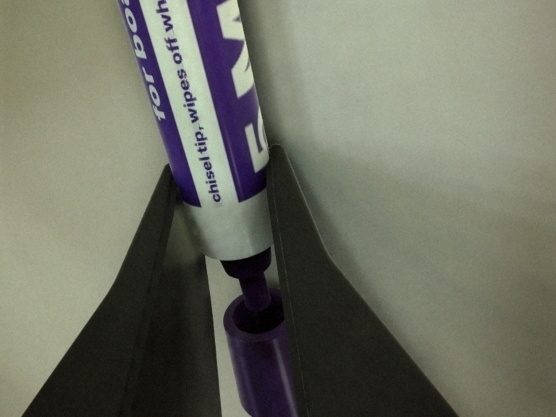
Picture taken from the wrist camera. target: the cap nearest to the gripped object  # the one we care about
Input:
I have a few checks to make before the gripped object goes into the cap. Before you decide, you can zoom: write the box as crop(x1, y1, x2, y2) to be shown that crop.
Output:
crop(130, 180, 340, 390)
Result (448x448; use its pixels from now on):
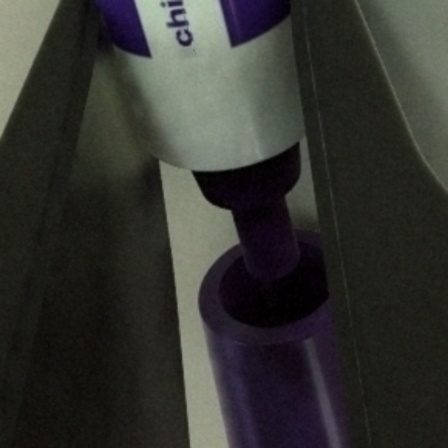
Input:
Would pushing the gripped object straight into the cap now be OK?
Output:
Yes. It's lined up and straight, so slide it straight in.
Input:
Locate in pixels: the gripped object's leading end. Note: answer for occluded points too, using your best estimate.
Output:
(277, 276)
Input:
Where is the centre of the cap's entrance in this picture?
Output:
(277, 282)
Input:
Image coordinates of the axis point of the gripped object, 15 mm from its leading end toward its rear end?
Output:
(243, 149)
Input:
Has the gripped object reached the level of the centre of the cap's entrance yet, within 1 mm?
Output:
Yes
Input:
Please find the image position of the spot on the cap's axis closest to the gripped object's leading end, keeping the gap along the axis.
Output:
(275, 277)
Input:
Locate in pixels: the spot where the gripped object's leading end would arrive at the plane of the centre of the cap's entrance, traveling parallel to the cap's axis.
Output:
(278, 281)
